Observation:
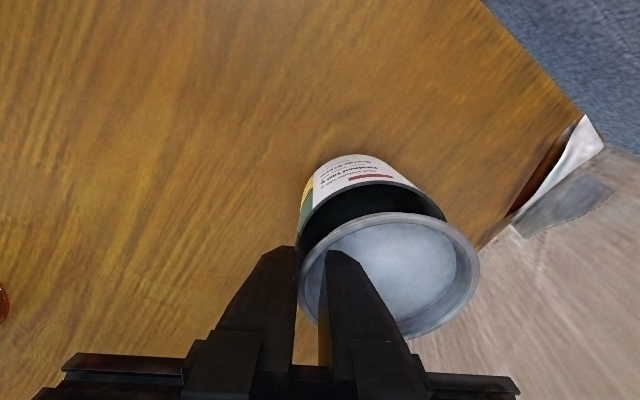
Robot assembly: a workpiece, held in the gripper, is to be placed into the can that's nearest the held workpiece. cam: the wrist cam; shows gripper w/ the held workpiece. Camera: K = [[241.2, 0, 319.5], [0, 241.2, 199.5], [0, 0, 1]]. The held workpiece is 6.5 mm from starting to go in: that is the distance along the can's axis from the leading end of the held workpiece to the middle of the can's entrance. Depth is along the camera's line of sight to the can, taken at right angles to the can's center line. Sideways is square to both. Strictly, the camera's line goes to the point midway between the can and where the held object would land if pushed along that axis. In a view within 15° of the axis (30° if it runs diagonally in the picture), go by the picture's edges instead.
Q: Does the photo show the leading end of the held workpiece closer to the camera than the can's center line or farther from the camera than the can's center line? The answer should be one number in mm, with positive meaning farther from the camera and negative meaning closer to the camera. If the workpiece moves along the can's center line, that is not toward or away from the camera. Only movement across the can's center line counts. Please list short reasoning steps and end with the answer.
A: Leading end at (380, 274), can at (372, 255)
Gap along the axis ≈ 6.5 mm
Pushed straight in, it lands at (377, 264)
Its miss has a component of 10.7 px farther from the camera
Scale that way ≈ 1.98 px/mm
Offset = 10.7 / 1.98 = 5.4 mm
So: +5.4

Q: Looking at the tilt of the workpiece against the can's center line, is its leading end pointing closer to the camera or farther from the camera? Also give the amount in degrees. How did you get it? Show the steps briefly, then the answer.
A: If it were straight, the workpiece would be seen about 41° from end-on
It's seen about 48° from end-on
Its back end leans 48 - 41 = 7° farther from the camera, so its leading end points closer to the camera
So: closer, 7°

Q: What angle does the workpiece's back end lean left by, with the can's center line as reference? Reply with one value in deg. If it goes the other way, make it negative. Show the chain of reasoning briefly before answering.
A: Leading end at (380, 274)
10 mm back along its center line: (387, 295)
If it were straight, that would be at (387, 292)
The difference has a component of 1.5 px left
At about 2.78 px/mm, that's 1.5 / 2.78 = 0.5 mm
Its back end leans asin(0.5 / 10) = 3° that way, so its leading end points right
So: +3

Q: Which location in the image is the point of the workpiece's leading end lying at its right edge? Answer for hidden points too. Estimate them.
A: (456, 252)

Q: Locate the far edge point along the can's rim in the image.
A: (392, 308)

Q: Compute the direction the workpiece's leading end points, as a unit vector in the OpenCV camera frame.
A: [-0.02, -0.48, 0.88]

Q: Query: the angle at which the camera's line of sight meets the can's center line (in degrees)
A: 36°
